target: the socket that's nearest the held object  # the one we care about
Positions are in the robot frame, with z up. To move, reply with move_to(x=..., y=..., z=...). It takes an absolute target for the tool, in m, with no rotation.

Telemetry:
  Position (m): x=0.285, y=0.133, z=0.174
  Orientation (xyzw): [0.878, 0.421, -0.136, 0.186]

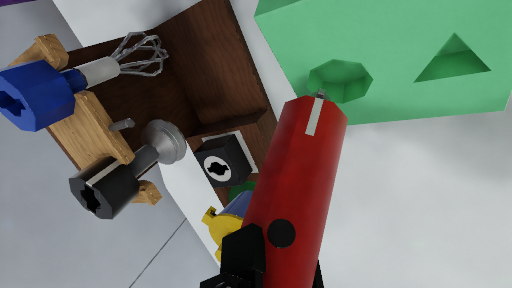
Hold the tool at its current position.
move_to(x=0.285, y=0.133, z=0.174)
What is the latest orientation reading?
[0.878, 0.421, -0.136, 0.186]
